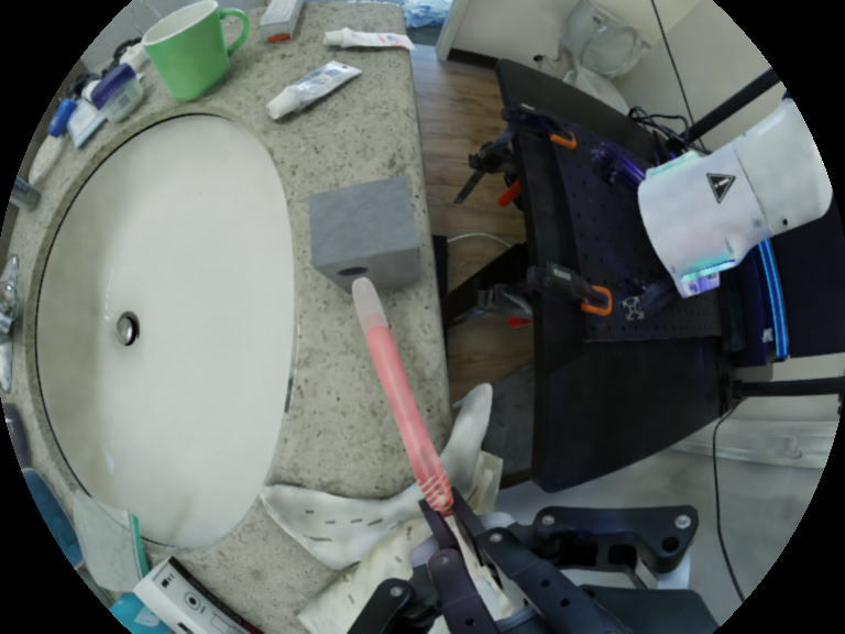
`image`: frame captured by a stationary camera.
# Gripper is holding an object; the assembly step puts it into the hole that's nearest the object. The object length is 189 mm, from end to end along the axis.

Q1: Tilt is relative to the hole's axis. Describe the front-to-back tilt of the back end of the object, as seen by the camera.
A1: Leaning toward the camera

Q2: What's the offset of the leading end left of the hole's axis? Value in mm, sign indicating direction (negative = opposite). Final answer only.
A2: -3

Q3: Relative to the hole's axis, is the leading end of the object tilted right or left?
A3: Left

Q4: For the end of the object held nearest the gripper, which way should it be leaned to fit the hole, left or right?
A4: left

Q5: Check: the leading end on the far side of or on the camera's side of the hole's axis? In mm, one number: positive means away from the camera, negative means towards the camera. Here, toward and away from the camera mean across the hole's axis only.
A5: +1

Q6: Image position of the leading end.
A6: (359, 279)

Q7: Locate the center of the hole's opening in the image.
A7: (352, 271)

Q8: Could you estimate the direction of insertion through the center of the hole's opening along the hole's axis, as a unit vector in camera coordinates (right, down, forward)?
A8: [-0.17, -0.98, 0.10]

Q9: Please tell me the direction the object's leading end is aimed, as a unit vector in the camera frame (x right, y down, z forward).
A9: [-0.35, -0.90, 0.27]

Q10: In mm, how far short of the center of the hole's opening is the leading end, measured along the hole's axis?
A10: 4 mm

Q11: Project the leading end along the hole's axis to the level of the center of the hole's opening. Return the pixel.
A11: (358, 271)

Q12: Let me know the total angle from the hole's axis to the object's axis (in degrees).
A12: 15
